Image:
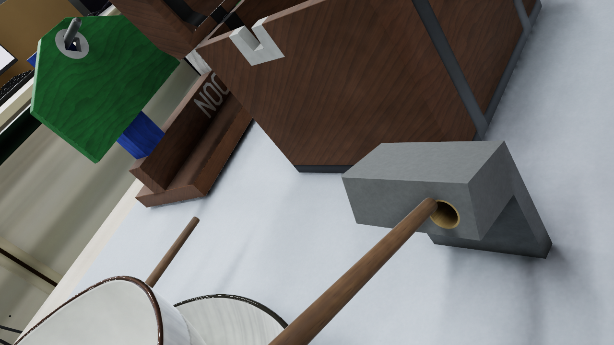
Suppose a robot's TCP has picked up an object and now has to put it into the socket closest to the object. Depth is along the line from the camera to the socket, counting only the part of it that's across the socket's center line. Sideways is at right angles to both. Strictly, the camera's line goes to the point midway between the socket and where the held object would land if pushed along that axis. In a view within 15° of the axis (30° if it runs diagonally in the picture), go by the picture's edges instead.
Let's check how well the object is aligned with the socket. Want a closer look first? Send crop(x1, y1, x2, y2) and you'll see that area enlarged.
crop(350, 140, 470, 260)
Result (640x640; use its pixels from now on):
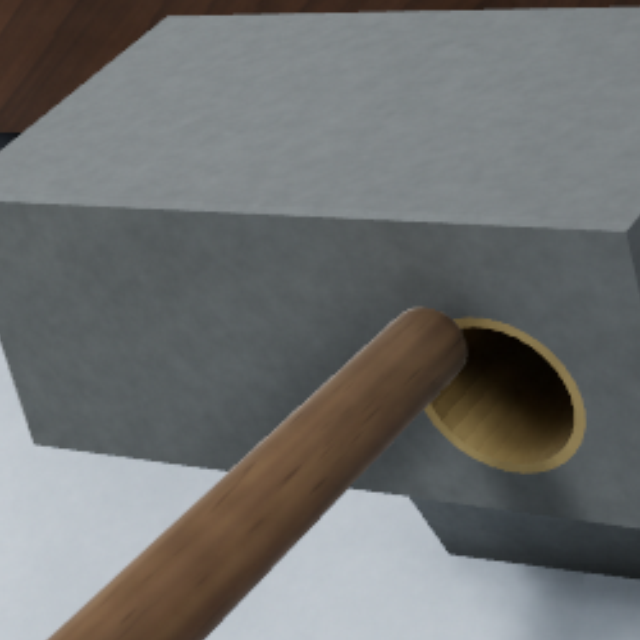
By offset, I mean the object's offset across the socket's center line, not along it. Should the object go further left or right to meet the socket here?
right
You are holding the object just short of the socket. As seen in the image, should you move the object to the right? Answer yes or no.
Yes
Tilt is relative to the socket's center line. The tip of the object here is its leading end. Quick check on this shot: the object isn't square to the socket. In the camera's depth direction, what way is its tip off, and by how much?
Away from the camera, 2°
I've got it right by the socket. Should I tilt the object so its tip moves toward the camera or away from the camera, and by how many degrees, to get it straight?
Tip toward the camera, 2°
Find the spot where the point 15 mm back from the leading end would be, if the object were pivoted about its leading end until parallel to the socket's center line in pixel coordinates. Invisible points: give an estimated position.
(296, 490)
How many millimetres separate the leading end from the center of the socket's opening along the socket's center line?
1 mm
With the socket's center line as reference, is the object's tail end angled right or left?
left
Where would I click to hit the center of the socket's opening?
(497, 396)
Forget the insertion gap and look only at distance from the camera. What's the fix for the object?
Move it away from the camera.
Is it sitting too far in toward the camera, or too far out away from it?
Too far in toward the camera
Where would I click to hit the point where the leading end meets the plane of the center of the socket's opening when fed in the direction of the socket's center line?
(446, 325)
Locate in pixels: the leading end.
(436, 336)
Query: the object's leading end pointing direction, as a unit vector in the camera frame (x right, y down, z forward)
[0.65, -0.43, 0.63]
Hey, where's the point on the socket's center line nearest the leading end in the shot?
(487, 407)
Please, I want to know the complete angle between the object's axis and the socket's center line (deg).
3 degrees
